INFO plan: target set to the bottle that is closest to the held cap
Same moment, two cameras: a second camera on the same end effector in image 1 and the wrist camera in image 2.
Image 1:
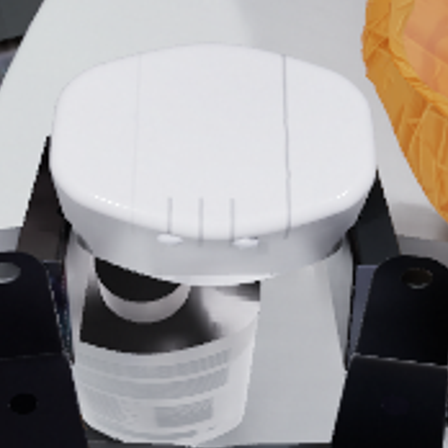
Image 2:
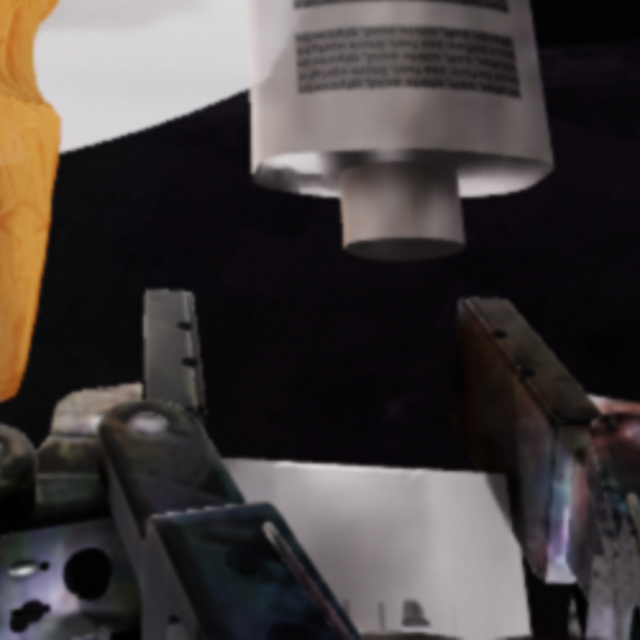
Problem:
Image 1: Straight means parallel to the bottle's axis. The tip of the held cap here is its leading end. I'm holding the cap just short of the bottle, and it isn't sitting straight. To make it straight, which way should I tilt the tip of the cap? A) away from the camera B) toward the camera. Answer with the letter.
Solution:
B
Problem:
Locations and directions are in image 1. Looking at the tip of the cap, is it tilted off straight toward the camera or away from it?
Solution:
Away
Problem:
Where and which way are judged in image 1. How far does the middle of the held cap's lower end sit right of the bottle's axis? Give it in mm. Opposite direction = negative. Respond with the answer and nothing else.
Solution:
12
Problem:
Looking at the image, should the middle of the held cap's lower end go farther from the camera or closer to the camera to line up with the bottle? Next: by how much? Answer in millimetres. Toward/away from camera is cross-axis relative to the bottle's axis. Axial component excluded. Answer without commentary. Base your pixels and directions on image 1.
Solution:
Farther, 3 mm
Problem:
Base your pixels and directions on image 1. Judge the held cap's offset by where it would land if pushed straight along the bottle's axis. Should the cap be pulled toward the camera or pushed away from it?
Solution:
pushed
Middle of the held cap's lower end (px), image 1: (210, 193)
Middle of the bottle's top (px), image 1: (141, 257)
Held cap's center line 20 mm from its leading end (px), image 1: (214, 135)
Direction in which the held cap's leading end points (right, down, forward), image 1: [-0.05, 0.56, 0.83]
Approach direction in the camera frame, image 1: [-0.03, 0.58, 0.81]
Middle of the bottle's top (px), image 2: (404, 249)
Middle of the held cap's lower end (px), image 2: (337, 467)
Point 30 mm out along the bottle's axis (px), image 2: (422, 460)
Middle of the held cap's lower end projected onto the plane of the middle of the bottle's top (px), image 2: (325, 245)
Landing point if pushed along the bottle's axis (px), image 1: (208, 266)
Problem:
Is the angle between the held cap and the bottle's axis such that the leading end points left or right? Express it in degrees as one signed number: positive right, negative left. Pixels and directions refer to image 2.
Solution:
1
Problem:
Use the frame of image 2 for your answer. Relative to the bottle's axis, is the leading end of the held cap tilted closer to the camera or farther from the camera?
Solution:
Farther
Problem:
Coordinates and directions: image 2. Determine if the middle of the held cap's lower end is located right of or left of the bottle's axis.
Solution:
Left
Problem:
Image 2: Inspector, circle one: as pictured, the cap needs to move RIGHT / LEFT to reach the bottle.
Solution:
Right
